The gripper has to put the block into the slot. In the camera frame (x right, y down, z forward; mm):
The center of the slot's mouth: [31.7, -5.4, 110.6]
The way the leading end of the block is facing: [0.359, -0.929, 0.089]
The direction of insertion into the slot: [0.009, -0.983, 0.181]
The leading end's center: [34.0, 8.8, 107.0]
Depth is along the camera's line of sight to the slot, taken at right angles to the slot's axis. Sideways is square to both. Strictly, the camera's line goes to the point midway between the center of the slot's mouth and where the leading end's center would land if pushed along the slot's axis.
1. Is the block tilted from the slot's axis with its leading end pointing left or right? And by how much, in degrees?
21.0° right
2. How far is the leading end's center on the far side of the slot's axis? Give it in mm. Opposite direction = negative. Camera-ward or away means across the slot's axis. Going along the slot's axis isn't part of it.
0
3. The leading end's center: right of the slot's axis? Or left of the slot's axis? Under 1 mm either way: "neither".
Right
